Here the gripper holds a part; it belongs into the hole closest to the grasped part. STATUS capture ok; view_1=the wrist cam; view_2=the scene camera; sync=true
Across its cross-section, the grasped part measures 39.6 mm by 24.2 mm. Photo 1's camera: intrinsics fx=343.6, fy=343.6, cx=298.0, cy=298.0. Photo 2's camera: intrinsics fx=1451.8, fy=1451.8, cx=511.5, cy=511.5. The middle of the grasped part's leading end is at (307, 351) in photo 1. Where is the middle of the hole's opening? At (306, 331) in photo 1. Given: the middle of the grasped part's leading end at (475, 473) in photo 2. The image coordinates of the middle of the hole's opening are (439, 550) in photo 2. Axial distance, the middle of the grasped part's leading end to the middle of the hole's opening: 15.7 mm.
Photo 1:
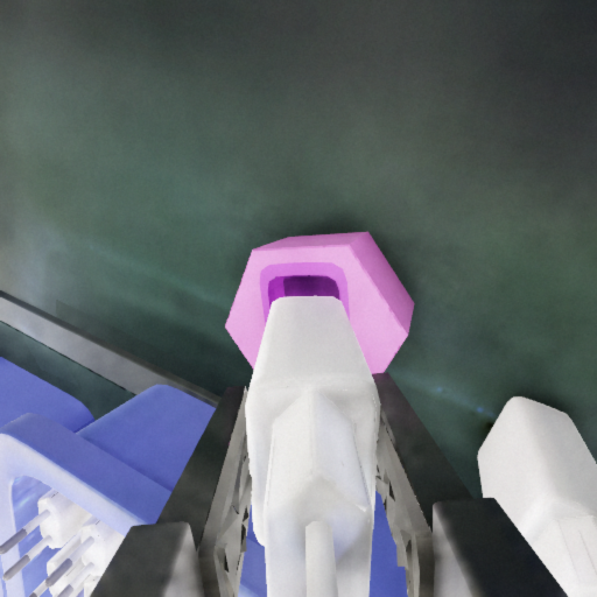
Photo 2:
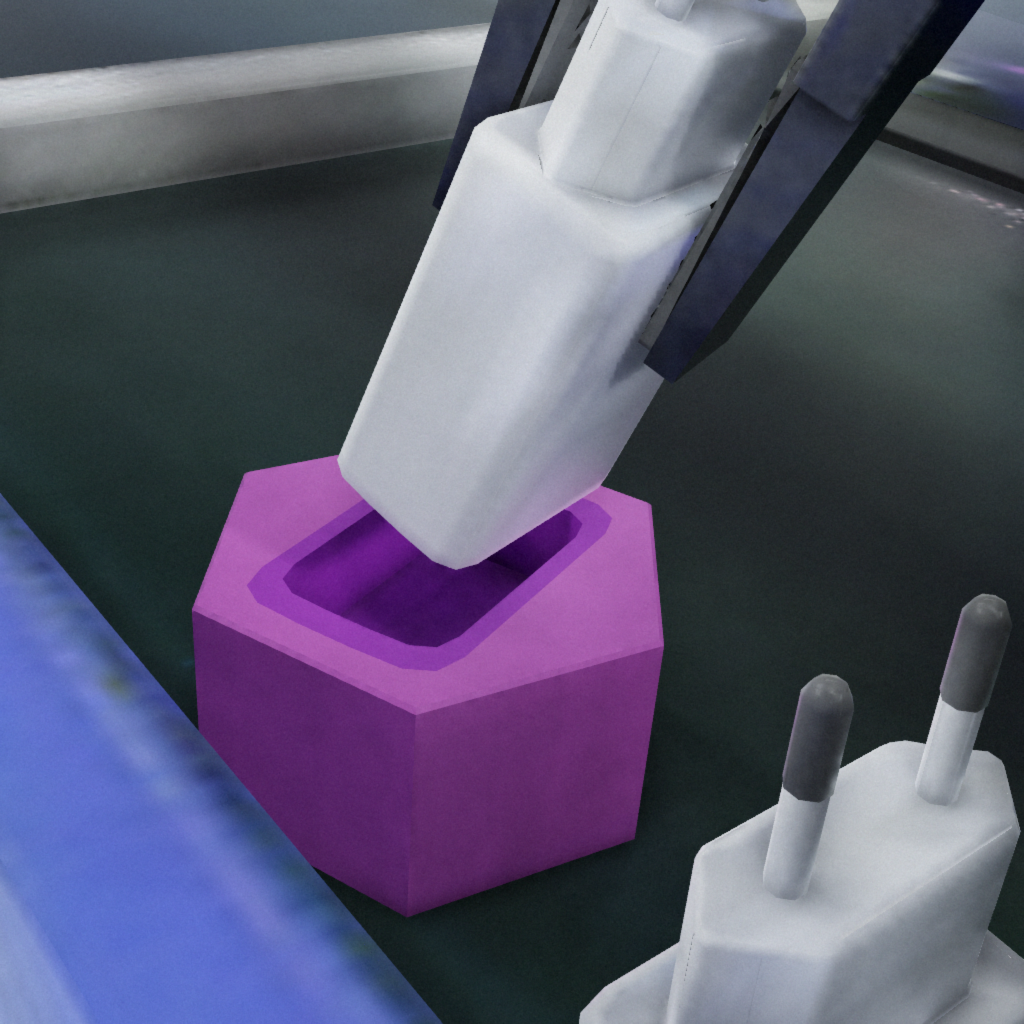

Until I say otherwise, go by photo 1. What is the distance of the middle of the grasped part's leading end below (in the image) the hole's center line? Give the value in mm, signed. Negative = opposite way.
0.1
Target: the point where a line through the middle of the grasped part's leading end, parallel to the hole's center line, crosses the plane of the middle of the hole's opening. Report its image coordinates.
(321, 333)
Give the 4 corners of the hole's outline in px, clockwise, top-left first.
(265, 276), (338, 274), (346, 385), (279, 378)
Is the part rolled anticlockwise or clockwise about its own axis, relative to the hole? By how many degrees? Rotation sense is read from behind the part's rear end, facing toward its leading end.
5° clockwise
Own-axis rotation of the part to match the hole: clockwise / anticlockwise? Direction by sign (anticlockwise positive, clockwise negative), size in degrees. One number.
5
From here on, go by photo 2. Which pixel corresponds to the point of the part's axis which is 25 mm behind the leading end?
(543, 339)
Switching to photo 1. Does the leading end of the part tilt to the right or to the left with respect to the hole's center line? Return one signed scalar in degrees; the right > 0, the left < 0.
-21
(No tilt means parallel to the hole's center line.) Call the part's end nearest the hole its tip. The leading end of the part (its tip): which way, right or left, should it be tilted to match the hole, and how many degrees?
Right, 21°
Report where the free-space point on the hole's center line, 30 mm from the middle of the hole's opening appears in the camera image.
(272, 367)
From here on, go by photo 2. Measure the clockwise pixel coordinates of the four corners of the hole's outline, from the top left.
(266, 583), (442, 462), (595, 519), (434, 658)
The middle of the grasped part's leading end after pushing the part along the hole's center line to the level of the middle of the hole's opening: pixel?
(470, 566)
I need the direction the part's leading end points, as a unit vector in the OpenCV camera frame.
[-0.37, 0.67, 0.64]
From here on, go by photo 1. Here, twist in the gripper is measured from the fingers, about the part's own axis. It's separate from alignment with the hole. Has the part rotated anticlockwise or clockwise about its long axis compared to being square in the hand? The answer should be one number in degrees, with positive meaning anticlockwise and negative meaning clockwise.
-5
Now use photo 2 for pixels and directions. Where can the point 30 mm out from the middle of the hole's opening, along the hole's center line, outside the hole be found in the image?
(448, 367)
